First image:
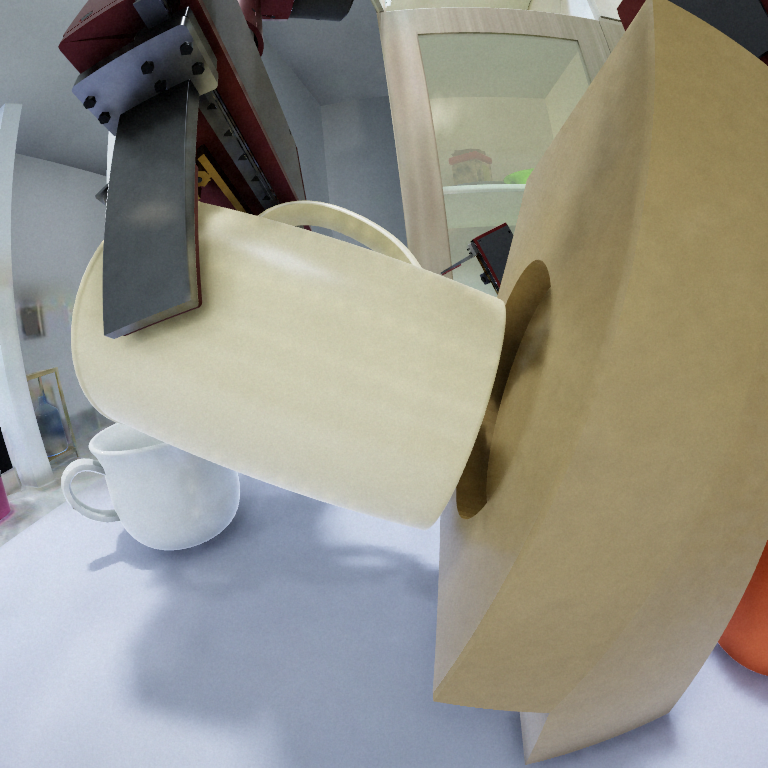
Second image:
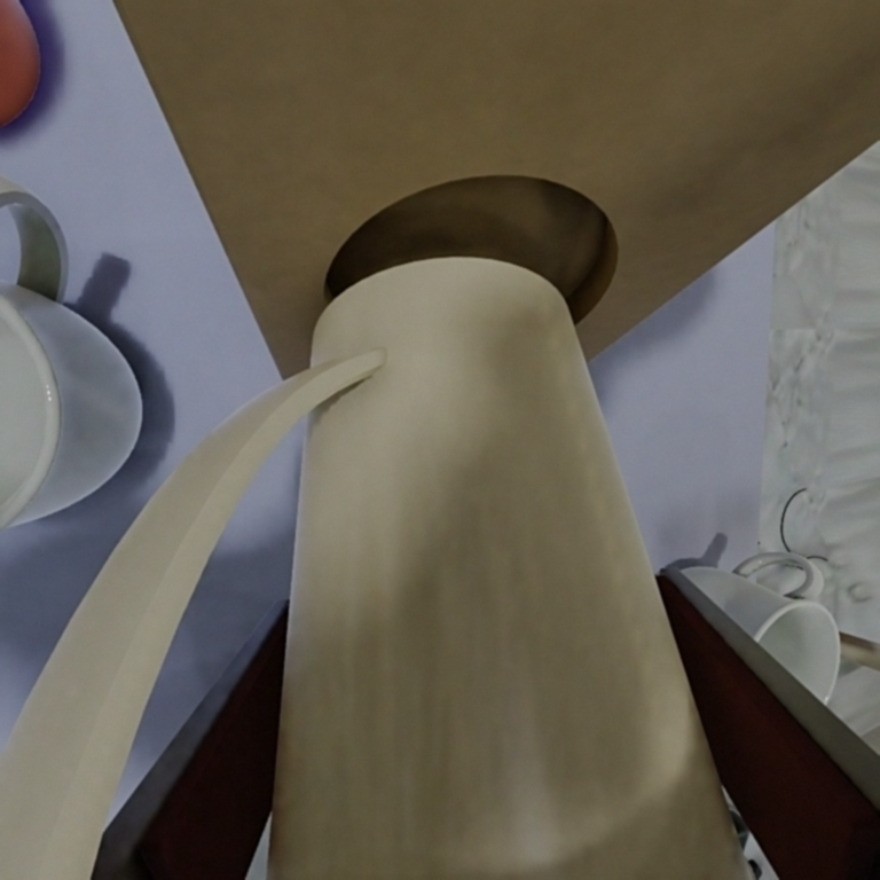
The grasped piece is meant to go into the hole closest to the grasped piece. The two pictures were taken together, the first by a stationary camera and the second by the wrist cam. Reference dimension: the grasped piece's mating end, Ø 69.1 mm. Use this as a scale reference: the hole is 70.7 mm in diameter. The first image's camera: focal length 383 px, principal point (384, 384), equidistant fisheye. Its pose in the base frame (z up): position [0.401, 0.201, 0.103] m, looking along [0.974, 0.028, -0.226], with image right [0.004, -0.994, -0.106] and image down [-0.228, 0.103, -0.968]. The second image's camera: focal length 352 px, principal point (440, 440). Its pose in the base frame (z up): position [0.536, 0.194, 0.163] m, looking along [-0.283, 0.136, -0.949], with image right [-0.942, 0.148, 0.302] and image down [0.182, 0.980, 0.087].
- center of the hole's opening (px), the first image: (497, 387)
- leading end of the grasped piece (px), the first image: (463, 415)
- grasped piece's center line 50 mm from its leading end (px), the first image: (300, 360)
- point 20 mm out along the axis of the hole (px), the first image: (425, 366)
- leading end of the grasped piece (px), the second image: (441, 351)
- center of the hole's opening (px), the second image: (467, 309)
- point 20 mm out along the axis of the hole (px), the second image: (478, 381)
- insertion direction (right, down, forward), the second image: [-0.11, -0.96, 0.25]
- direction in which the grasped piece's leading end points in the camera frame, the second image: [-0.10, -0.95, 0.29]
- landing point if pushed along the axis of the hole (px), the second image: (439, 333)
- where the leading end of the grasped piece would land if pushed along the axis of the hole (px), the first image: (482, 420)

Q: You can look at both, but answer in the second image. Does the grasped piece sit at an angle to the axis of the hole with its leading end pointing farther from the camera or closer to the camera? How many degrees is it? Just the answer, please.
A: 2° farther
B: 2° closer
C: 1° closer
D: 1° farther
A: A

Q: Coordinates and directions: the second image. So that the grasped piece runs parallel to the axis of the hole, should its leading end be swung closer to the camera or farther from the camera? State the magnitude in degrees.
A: closer, 2°

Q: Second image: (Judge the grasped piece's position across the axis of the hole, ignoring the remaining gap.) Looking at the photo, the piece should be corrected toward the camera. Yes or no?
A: Yes

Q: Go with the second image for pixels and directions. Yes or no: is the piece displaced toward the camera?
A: No

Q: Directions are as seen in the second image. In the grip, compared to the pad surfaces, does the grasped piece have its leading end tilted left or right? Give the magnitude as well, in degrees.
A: 0°

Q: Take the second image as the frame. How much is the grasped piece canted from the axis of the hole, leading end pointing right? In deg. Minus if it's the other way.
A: 1
